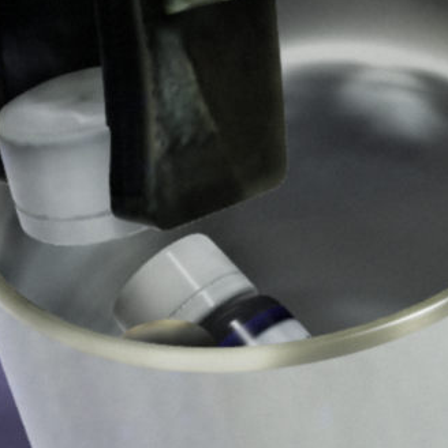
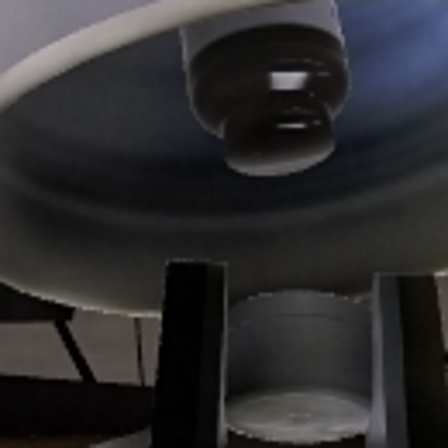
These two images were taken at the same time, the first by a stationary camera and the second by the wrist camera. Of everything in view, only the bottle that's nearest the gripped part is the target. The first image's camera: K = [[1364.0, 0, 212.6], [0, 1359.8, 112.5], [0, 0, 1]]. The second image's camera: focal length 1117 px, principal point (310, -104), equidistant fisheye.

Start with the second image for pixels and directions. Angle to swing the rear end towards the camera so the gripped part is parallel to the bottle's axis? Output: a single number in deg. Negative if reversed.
-8

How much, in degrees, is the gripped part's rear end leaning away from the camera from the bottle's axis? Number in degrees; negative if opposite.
-8

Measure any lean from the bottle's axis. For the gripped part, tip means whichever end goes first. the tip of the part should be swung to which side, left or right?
left

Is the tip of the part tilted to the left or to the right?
The tip is tilted to the right.

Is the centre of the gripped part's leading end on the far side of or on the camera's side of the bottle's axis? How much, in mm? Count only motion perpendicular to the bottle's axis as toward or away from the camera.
camera's side, 0.5 mm

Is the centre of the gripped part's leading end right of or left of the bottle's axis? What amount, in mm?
left, 1.5 mm

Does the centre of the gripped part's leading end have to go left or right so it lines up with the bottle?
right
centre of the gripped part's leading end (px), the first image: (109, 200)
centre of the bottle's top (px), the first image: (158, 363)
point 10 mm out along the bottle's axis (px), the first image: (143, 307)
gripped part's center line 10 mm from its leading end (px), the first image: (88, 125)
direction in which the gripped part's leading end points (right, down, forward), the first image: [0.21, 0.90, 0.38]
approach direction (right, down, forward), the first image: [0.16, 0.81, 0.57]
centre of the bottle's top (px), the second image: (280, 151)
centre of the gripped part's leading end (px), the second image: (299, 325)
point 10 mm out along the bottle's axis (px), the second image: (291, 214)
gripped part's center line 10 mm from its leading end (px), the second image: (299, 394)
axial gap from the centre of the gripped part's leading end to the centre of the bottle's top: 26.4 mm
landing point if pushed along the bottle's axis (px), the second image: (270, 151)
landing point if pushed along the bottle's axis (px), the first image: (151, 357)
